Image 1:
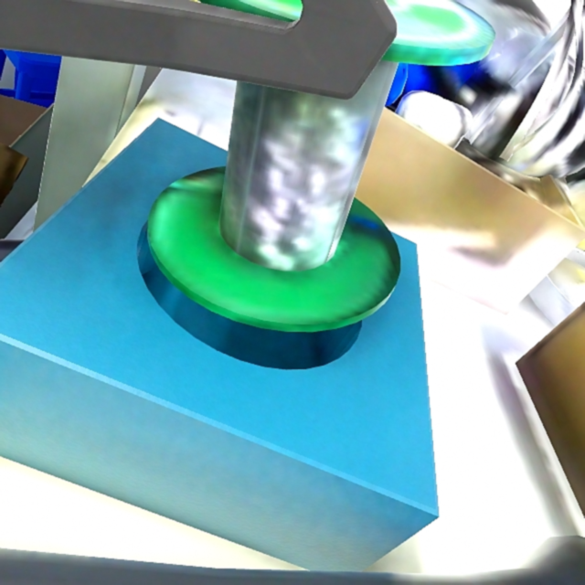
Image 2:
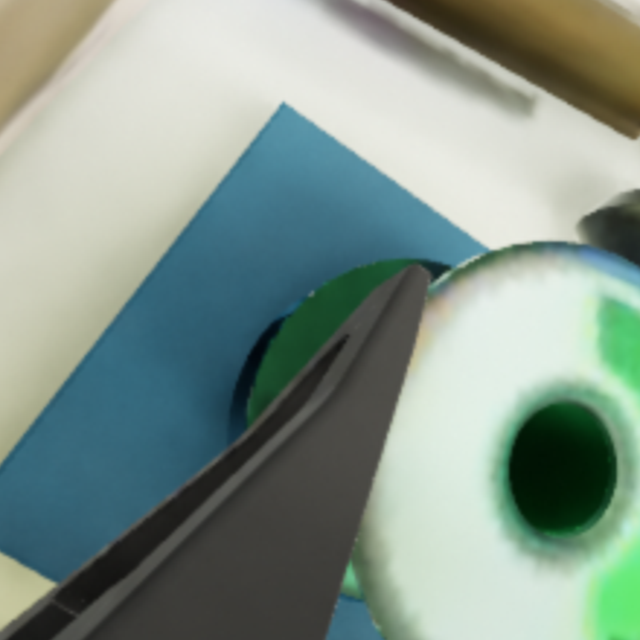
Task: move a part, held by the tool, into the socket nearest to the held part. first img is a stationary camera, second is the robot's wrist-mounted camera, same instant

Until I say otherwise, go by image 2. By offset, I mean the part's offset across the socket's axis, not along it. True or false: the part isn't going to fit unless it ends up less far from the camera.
True
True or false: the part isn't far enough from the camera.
False
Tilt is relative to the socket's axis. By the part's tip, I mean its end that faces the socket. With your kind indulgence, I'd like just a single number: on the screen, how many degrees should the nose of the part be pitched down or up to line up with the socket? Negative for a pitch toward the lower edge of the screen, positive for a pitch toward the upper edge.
-11°
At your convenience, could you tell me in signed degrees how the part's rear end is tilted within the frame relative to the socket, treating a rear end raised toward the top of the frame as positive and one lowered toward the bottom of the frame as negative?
-11°
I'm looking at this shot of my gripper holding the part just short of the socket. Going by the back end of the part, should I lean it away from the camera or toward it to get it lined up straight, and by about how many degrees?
Away from the camera, 6°
